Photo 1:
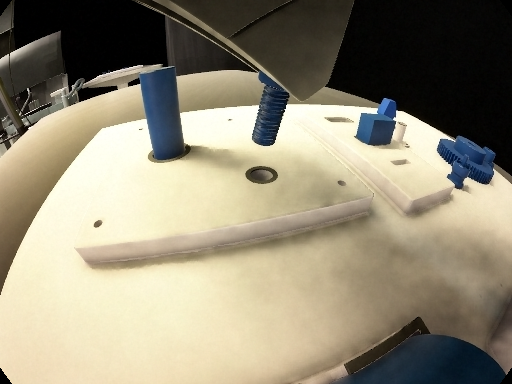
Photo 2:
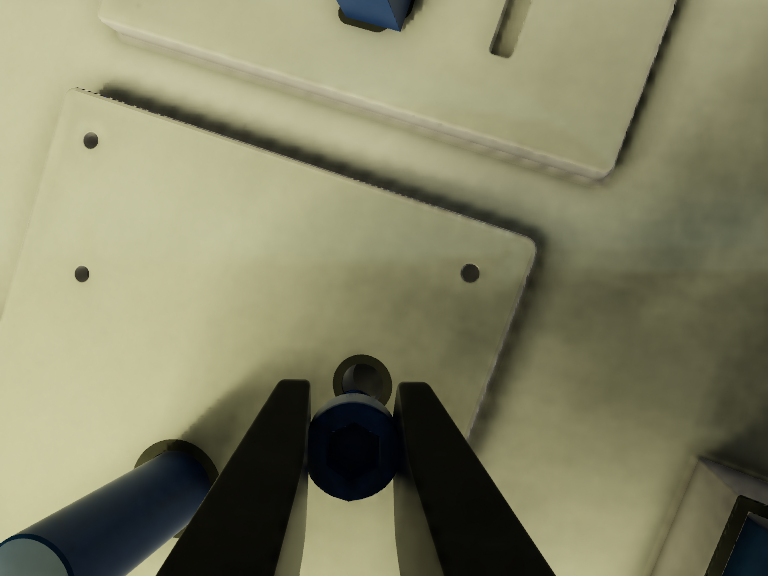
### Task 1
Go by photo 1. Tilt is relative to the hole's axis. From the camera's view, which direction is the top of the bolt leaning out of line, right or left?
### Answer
Right
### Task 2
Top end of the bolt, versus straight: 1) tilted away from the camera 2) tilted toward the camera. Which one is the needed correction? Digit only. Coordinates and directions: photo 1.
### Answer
1
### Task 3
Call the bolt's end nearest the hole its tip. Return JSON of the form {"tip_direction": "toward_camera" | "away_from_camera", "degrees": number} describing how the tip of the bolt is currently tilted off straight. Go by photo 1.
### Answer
{"tip_direction": "away_from_camera", "degrees": 8}
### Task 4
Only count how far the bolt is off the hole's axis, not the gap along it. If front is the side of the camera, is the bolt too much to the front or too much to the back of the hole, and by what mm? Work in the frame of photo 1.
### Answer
Too much to the front, 2.8 mm.
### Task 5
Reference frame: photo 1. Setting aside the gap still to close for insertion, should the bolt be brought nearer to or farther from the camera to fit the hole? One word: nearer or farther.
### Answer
farther
